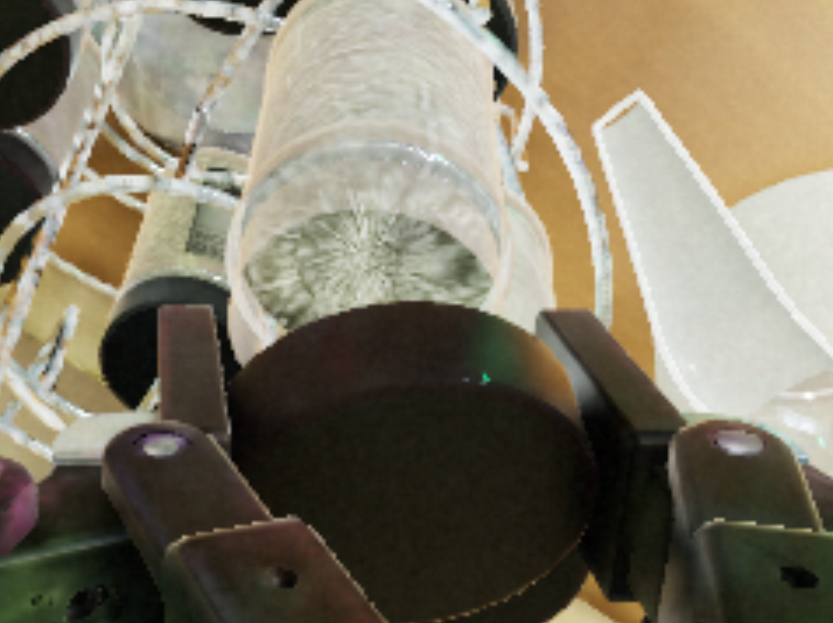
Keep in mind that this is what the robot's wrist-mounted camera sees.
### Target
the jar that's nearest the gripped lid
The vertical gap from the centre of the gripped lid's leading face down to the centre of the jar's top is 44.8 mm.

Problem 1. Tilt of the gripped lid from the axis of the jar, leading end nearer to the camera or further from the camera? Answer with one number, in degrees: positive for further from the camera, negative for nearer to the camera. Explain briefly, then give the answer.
If it were straight, the gripped lid would be seen about 40° from end-on
It's seen about 48° from end-on
Its tail end leans 48 - 40 = 8° further from the camera, so its leading end points nearer to the camera
Answer: -8
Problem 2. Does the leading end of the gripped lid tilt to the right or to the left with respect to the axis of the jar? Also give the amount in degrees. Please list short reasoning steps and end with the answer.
Leading end at x=390, y=436
10 mm back along its center line: x=402, y=499
If it were straight, that would be at x=388, y=491
The difference has a component of 13.9 px to the right
At about 8.67 px/mm, that's 13.9 / 8.67 = 1.6 mm
Its tail end leans asin(1.6 / 10) = 9° that way, so its leading end points to the left
Answer: Left, 9 degrees
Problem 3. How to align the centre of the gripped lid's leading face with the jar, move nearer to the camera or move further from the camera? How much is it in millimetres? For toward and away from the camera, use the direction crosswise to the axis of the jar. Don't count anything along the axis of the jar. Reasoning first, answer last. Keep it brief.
Leading end at x=390, y=436, jar at x=367, y=272
Gap along the axis ≈ 44.8 mm
Pushed straight on, it lands at x=395, y=242
Its miss has a component of 31.0 px nearer to the camera
Scale that way ≈ 5.53 px/mm
Offset = 31.0 / 5.53 = 5.6 mm
Answer: Further, 5.6 mm
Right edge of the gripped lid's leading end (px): x=572, y=424
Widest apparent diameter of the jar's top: 287 px
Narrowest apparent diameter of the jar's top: 237 px
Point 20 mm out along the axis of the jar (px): x=362, y=350
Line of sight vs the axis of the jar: 33 degrees
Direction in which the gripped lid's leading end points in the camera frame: [-0.03, -0.66, 0.75]
